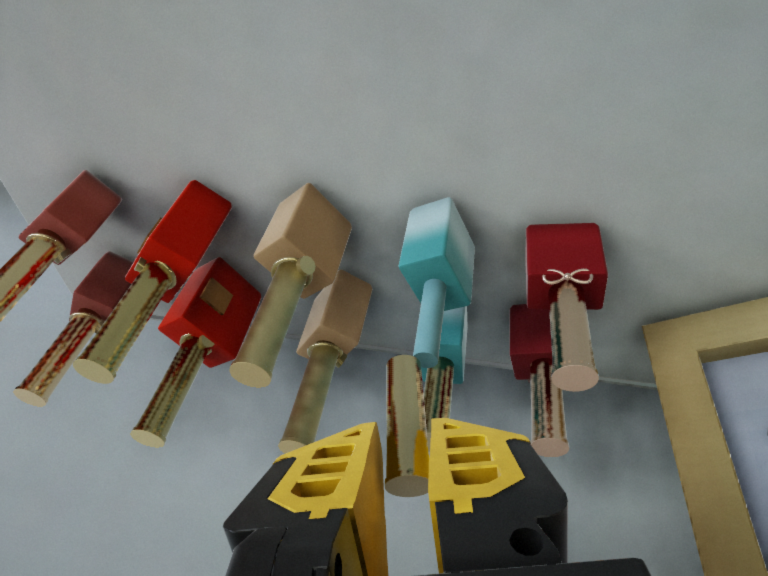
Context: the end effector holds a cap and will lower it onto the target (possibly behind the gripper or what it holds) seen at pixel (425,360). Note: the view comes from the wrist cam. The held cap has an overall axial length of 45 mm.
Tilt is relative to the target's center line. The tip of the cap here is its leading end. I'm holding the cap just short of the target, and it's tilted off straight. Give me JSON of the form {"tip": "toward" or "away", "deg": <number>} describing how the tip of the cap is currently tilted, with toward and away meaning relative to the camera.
{"tip": "away", "deg": 2}
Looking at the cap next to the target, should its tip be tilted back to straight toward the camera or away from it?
Its tip should be tilted back toward the camera.
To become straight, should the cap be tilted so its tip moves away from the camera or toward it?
It should be tilted so its tip moves toward the camera.
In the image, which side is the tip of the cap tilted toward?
Left
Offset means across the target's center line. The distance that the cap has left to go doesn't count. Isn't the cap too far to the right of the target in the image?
No
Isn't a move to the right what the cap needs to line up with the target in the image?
Yes
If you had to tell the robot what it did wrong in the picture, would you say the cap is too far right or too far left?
I'd say it's too far left.
